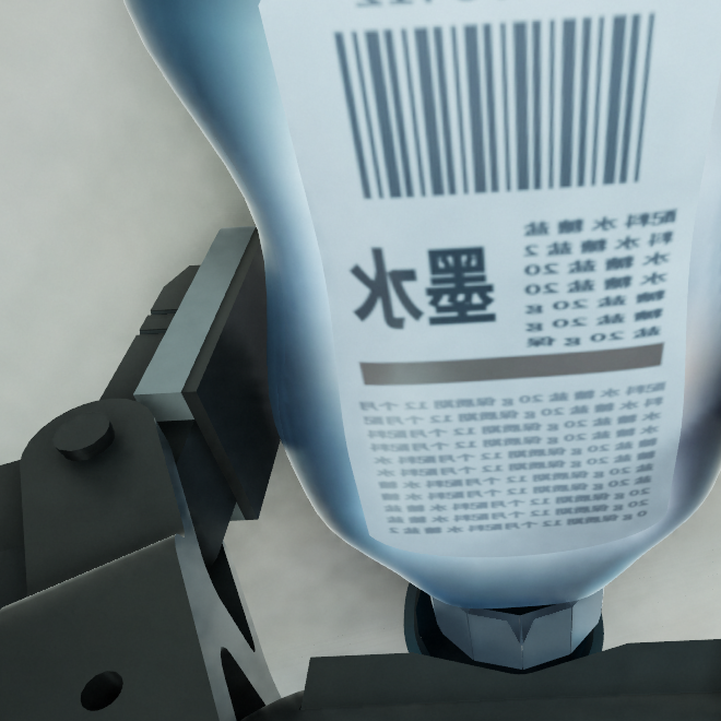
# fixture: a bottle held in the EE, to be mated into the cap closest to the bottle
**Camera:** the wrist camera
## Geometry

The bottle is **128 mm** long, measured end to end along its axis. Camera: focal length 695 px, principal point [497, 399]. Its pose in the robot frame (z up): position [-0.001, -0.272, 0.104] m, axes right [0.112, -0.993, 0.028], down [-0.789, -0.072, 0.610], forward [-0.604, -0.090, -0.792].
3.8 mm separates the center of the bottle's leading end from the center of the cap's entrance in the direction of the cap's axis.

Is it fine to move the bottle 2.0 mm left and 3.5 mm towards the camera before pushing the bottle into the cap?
No. Swing the bottle's rear end 5.3 deg right and 5.8 deg away from the camera, pivoting on its leading end. Then make that move, and slide it straight in.
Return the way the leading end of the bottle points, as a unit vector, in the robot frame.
[-0.98, -0.16, -0.07]
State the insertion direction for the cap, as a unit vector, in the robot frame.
[-1.00, -0.05, 0.01]
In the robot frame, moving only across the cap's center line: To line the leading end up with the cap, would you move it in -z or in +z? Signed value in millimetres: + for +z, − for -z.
3.2
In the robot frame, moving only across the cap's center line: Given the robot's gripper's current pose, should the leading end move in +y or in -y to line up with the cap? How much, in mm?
+y, 2.4 mm
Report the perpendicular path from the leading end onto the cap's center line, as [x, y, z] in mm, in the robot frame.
[-0.1, 2.4, 3.2]
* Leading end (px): [516, 585]
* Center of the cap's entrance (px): [503, 610]
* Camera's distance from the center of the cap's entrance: 14.4 cm
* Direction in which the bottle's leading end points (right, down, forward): [0.04, 0.74, 0.67]
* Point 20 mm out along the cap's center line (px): [511, 542]
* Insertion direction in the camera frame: [-0.06, 0.80, 0.60]
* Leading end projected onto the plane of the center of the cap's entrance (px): [515, 597]
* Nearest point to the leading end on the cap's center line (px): [505, 598]
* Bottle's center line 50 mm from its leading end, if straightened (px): [541, 380]
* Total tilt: 7.9 deg
